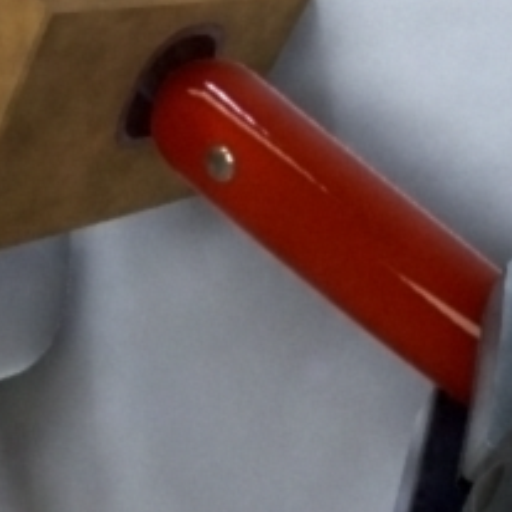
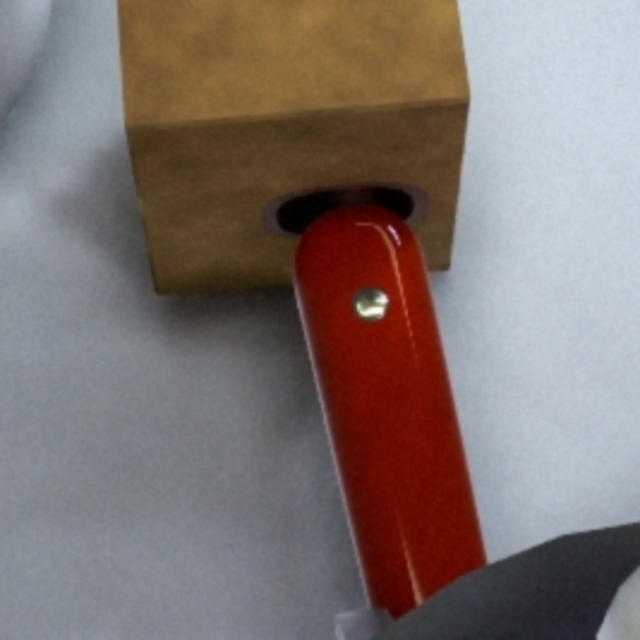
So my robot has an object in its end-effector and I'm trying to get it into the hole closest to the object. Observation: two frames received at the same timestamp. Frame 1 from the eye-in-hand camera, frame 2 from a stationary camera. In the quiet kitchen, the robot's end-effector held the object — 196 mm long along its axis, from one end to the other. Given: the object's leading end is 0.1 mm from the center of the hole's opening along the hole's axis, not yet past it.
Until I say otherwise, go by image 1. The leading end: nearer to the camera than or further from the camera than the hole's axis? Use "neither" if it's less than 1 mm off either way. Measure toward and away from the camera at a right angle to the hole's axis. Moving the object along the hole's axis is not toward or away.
neither

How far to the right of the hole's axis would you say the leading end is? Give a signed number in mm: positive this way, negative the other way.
0.2

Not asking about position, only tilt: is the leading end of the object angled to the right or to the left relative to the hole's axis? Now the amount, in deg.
4 deg left

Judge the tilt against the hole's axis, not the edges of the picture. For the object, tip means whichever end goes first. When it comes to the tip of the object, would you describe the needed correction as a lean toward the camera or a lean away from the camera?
Toward

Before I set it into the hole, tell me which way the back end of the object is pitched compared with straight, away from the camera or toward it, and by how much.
Toward the camera by 4°
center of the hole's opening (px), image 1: (170, 87)
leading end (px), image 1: (172, 87)
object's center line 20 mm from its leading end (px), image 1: (268, 168)
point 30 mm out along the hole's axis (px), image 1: (313, 229)
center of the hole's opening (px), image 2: (345, 211)
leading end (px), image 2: (345, 212)
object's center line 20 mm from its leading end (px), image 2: (375, 346)
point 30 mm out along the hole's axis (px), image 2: (367, 418)
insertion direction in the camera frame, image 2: [-0.08, -0.90, 0.44]
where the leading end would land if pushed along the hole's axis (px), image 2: (345, 212)
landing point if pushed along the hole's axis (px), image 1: (171, 87)
